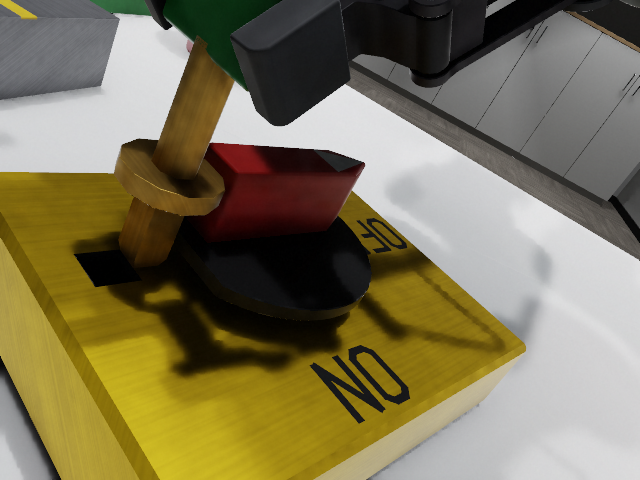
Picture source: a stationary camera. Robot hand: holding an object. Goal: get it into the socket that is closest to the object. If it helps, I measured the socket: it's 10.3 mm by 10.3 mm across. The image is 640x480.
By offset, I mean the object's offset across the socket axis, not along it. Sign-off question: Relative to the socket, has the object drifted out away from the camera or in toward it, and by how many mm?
Out away from the camera, 5.8 mm
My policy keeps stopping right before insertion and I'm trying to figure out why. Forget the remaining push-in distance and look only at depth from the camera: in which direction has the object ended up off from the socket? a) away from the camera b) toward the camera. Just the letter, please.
a
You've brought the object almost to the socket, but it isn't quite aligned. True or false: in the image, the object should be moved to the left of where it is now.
True
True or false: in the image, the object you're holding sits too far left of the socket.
False
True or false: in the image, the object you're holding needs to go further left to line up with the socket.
True
